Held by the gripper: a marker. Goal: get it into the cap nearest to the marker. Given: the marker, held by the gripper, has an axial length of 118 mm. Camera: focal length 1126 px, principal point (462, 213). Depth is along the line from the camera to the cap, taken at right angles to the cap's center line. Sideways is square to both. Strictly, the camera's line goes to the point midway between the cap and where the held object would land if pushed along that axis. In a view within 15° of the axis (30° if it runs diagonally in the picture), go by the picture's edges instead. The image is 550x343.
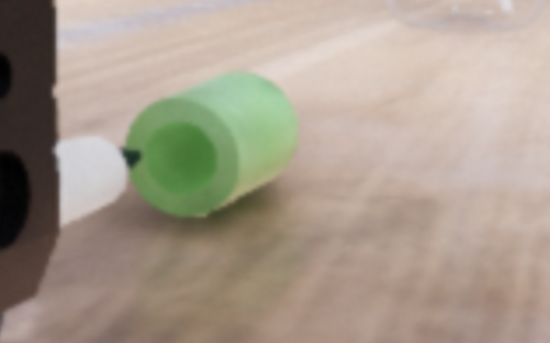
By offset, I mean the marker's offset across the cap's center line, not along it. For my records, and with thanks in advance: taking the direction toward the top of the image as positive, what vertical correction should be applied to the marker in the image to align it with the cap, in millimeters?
-2.5 mm

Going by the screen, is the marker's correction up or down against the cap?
The correction is down on the screen.

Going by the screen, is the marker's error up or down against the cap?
The error is up on the screen.

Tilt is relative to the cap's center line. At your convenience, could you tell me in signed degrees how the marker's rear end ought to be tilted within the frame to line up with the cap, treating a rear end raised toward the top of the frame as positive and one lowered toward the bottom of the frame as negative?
-3°

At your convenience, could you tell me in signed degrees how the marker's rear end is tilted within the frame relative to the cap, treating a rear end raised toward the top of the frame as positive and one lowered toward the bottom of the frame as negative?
+3°

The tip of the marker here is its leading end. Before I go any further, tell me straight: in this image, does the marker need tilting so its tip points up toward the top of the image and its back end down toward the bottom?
Yes

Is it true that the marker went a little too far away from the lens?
Yes

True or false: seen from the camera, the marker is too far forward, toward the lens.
False
